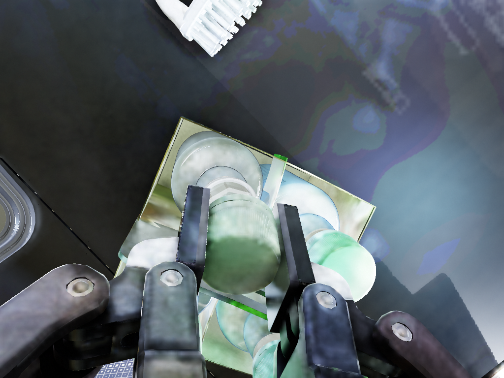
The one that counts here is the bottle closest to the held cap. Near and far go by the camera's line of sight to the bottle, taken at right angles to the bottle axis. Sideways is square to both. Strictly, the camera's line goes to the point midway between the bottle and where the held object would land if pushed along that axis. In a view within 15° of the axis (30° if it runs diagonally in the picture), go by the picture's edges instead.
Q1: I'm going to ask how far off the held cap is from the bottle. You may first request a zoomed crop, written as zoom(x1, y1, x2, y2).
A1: zoom(150, 160, 300, 310)
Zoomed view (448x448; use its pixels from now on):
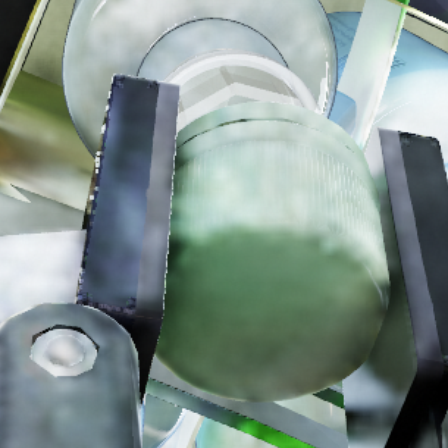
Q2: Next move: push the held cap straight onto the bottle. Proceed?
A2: No. Tilt the held cap's back end 14° right and 19° toward the camera, pivoting on its leading end. Then guide it straight on.
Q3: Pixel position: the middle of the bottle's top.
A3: (244, 166)
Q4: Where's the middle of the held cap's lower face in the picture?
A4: (261, 192)
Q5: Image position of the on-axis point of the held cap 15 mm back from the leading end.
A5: (264, 284)
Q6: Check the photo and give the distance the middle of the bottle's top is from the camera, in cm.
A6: 14.1 cm
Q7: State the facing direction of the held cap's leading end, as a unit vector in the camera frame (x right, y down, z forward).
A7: [-0.05, -0.55, 0.84]
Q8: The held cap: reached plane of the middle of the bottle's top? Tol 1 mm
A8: No
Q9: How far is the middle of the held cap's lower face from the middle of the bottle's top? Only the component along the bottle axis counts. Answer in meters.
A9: 0.010 m
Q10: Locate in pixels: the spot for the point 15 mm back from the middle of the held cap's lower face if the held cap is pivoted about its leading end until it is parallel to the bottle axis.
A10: (280, 233)
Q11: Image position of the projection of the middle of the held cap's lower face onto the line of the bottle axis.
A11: (254, 188)
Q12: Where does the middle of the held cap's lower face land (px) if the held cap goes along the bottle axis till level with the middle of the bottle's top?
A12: (251, 170)
